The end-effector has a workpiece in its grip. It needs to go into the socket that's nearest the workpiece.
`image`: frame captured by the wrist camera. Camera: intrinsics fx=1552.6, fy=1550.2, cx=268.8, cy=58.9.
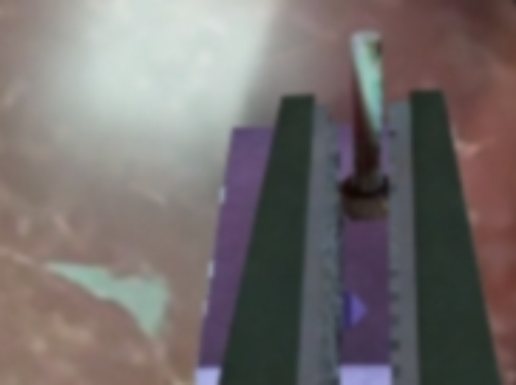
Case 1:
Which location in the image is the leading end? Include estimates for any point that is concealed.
(367, 209)
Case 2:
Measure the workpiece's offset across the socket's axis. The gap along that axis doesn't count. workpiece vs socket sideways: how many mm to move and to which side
5.6 mm, left
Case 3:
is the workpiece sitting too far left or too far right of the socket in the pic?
too far right
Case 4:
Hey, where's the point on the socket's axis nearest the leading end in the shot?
(328, 201)
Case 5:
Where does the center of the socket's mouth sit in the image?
(333, 310)
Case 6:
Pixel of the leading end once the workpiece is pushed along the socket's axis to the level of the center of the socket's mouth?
(371, 318)
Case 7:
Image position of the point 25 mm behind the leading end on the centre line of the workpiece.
(360, 49)
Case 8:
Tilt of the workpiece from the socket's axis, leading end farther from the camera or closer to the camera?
closer
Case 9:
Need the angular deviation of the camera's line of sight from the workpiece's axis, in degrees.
61°
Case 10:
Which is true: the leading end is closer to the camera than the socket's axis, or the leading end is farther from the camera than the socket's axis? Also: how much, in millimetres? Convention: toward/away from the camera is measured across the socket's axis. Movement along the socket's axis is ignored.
closer, 2.4 mm
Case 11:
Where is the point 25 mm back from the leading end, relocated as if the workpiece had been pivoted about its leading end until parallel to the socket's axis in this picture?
(362, 54)
